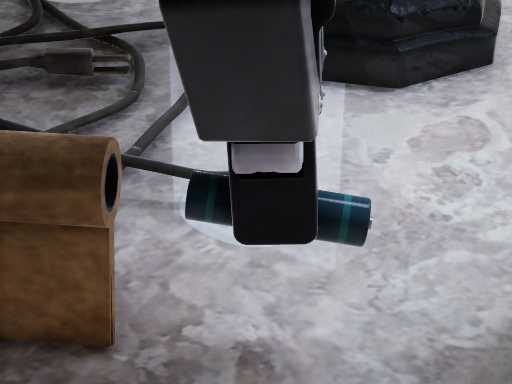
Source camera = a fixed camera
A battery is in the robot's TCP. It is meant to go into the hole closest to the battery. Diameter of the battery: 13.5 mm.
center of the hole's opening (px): (111, 182)
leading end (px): (187, 194)
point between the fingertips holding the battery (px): (277, 221)
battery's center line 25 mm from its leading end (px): (278, 208)
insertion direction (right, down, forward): [-0.99, -0.06, 0.09]
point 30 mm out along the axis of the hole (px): (221, 189)
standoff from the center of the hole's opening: 20.4 mm
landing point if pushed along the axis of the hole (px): (113, 189)

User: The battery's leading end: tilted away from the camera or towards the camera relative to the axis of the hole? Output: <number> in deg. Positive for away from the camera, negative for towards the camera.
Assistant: -5

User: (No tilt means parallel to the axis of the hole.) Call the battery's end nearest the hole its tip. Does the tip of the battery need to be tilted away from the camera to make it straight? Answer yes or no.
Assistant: yes

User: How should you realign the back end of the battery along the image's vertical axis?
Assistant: Tilt it up
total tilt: 7°
